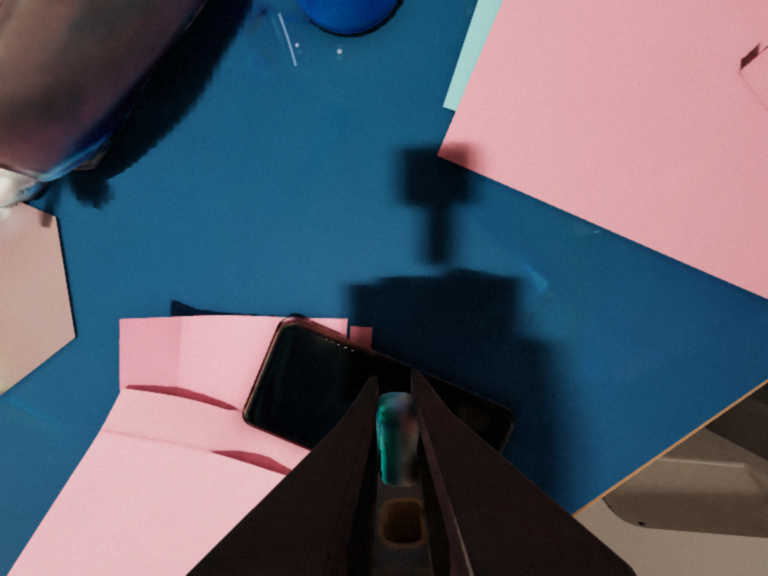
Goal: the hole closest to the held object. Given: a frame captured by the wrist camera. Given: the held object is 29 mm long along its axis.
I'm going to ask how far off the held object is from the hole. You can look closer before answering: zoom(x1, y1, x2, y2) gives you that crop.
zoom(230, 296, 510, 576)
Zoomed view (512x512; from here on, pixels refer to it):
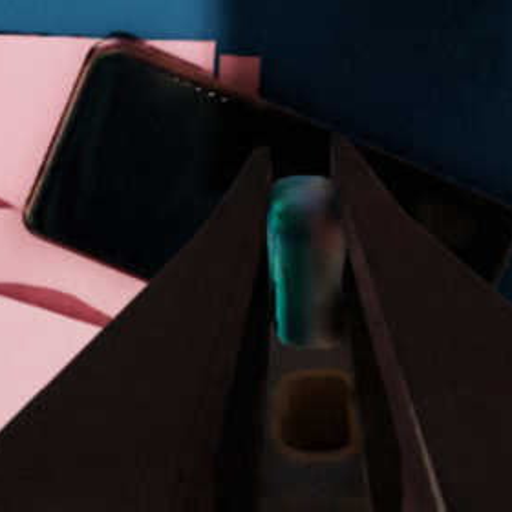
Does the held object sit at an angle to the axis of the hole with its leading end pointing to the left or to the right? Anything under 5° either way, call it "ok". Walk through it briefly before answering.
Leading end at (310, 326)
20 mm back along its center line: (306, 229)
If it were straight, that would be at (301, 228)
The difference has a component of 5.5 px to the right
At about 5.24 px/mm, that's 5.5 / 5.24 = 1.0 mm
Its rear end leans asin(1.0 / 20) = 3° that way, so its leading end points to the left
Answer: ok
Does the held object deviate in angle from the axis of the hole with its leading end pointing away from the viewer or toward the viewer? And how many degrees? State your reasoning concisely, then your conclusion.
If it were straight, the held object would be seen about 50° from end-on
It's seen about 49° from end-on
Its rear end leans 50 - 49 = 1° toward the viewer, so its leading end points away from the viewer
Answer: Away, 1°
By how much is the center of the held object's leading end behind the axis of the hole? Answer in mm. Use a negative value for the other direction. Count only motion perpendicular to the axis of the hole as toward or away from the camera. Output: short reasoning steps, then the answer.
Leading end at (310, 326), hole at (317, 410)
Gap along the axis ≈ 21.7 mm
Pushed straight in, it lands at (319, 428)
Its miss has a component of 17.7 px toward the viewer
Scale that way ≈ 4.77 px/mm
Offset = 17.7 / 4.77 = 3.7 mm
Answer: -3.7
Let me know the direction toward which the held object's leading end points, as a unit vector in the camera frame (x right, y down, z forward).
[0.04, 0.99, 0.10]
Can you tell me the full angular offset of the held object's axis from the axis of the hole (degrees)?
3°
